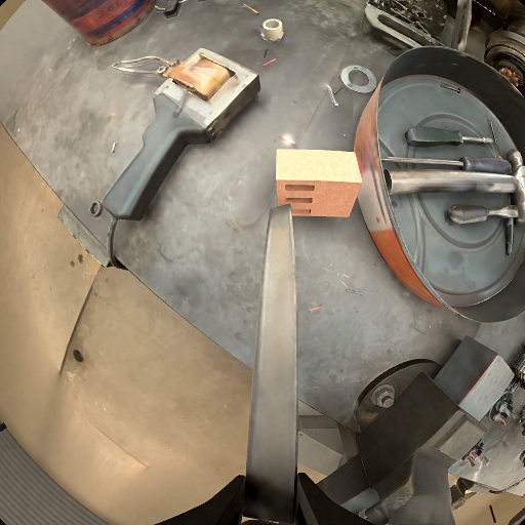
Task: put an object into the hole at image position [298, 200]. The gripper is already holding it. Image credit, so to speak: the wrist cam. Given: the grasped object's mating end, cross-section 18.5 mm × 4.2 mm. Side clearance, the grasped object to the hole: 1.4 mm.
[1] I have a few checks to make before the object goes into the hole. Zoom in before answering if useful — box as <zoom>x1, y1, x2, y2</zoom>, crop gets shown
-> <zoom>200, 180, 340, 320</zoom>
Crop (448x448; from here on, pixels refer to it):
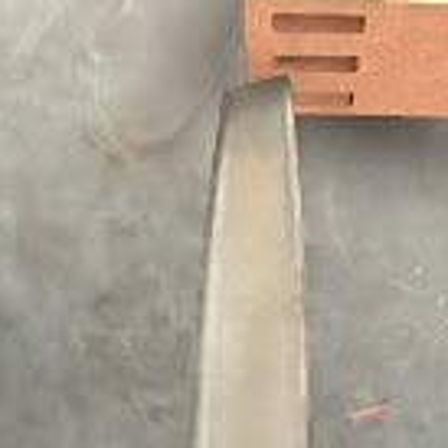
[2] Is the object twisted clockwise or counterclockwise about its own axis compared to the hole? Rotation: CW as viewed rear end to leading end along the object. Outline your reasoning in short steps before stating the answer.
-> Across its leading end, its midline runs from (224, 96) to (290, 78)
Matched to the hole, that would run from (222, 87) to (292, 88)
So it's rolled about 20° counterclockwise
=> Counterclockwise
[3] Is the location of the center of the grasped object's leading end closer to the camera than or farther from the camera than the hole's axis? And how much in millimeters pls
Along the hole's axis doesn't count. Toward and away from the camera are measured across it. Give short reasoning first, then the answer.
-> Leading end at (257, 87), hole at (315, 64)
Gap along the axis ≈ 8.6 mm
Pushed straight in, it lands at (257, 59)
Its miss has a component of 5.2 px closer to the camera
Scale that way ≈ 2.47 px/mm
Offset = 5.2 / 2.47 = 2.1 mm
=> Closer, 2.1 mm
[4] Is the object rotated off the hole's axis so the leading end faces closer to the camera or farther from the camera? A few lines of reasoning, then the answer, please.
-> If it were straight, the object would be seen about 55° from end-on
It's seen about 39° from end-on
Its rear end leans 55 - 39 = 16° closer to the camera, so its leading end points farther from the camera
=> Farther
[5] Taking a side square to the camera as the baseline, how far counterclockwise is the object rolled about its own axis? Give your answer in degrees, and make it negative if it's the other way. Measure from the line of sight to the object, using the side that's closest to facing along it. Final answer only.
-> 21
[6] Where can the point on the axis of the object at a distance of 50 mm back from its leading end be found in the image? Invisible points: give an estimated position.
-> (253, 251)
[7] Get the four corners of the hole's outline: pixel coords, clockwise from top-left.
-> (272, 54), (360, 56), (357, 73), (272, 71)
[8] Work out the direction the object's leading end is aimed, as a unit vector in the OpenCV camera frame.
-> [0.06, -0.78, 0.62]
